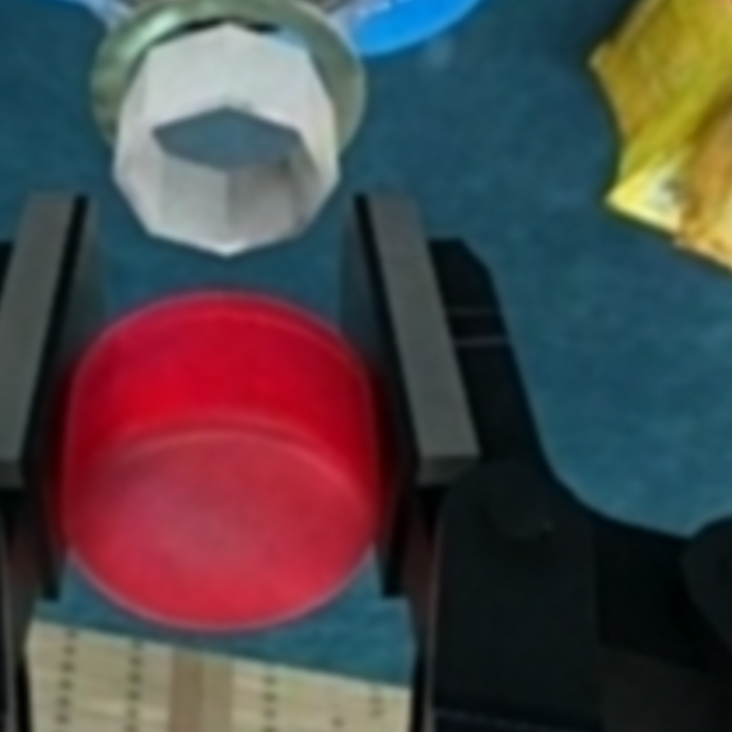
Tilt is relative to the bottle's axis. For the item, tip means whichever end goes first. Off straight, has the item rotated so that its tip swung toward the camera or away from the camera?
Away from the camera

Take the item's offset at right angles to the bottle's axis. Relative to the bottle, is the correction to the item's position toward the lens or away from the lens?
Toward the lens

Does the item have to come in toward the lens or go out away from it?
in
